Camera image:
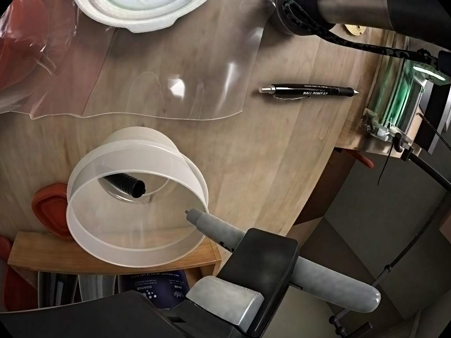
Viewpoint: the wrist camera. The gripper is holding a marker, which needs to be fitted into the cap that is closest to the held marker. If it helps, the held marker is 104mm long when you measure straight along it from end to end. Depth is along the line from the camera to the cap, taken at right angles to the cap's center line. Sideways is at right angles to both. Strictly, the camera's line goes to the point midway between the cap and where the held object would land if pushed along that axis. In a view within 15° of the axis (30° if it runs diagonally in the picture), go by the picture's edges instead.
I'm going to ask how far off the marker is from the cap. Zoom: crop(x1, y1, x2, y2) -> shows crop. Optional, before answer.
crop(110, 120, 270, 280)
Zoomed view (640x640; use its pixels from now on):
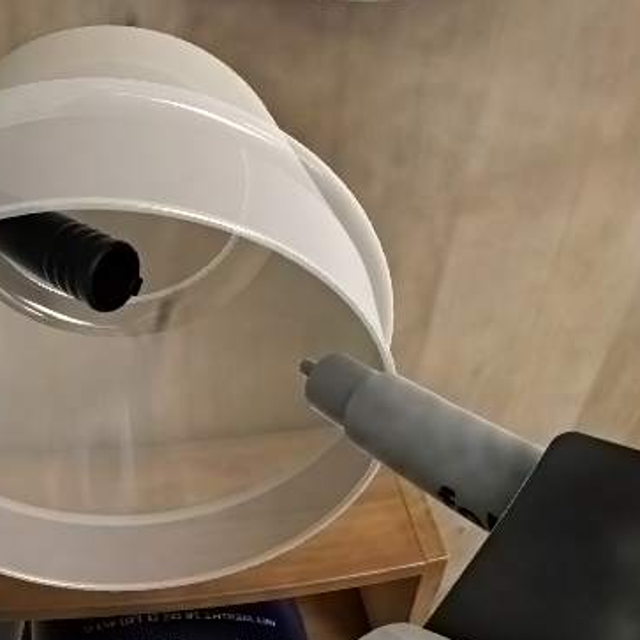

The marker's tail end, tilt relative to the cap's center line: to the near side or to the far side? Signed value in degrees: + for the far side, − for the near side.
-22

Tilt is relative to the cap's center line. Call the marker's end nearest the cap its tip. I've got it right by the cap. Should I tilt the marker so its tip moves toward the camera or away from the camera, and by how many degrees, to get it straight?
Tip toward the camera, 22°

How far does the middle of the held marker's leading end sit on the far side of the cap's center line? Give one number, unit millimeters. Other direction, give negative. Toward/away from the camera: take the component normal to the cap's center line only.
+5

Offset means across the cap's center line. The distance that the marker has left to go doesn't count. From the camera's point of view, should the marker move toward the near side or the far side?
Toward the near side.

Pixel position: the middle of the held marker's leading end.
(302,364)

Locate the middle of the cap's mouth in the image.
(115,278)

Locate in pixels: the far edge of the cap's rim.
(134,288)

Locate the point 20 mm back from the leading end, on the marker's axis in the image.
(392,419)

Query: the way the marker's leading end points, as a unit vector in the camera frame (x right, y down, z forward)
[-0.72, -0.20, 0.67]

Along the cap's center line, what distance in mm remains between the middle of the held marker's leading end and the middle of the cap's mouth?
35 mm

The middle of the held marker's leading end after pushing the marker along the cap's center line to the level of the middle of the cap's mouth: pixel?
(133,286)
